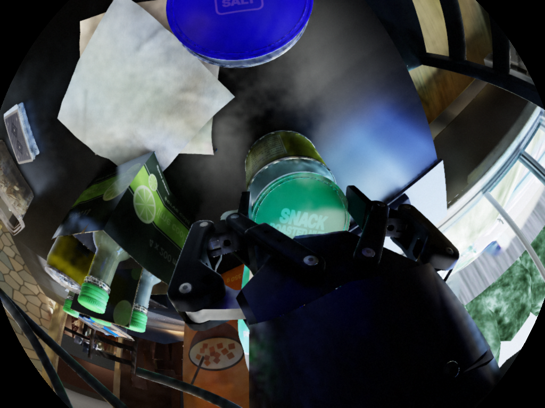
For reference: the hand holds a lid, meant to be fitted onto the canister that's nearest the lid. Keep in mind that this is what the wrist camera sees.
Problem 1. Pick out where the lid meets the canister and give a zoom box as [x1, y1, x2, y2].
[210, 100, 390, 280]
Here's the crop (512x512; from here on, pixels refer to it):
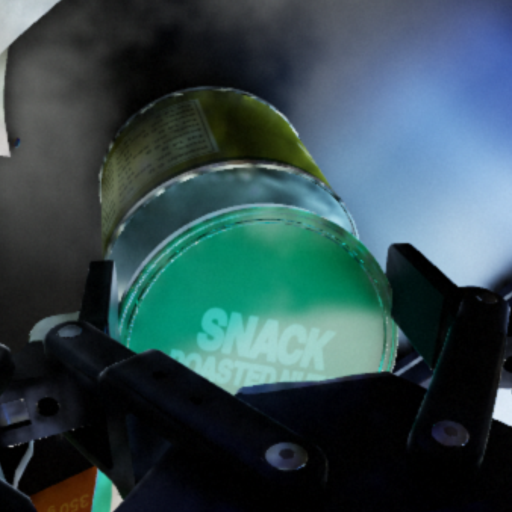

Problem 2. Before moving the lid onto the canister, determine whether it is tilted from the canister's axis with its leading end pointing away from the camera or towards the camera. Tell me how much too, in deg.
Away, 24°

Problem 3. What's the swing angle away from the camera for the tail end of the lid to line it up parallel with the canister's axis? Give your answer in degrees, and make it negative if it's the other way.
24

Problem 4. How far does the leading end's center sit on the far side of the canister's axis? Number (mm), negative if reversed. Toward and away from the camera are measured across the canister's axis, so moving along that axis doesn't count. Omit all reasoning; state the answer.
6.4

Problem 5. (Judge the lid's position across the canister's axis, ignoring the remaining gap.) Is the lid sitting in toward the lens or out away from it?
out

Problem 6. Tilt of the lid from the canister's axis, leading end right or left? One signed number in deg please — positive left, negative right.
7

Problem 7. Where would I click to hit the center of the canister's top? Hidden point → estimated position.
(235, 281)

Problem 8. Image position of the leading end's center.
(258, 350)

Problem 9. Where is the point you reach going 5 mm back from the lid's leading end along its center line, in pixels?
(262, 356)

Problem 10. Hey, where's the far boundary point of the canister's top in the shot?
(260, 363)

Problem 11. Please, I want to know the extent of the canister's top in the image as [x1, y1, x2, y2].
[100, 163, 361, 369]

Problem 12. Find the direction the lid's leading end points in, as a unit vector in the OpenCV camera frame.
[-0.10, -0.28, 0.96]

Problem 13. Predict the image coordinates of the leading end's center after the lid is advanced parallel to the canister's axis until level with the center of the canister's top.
(241, 294)
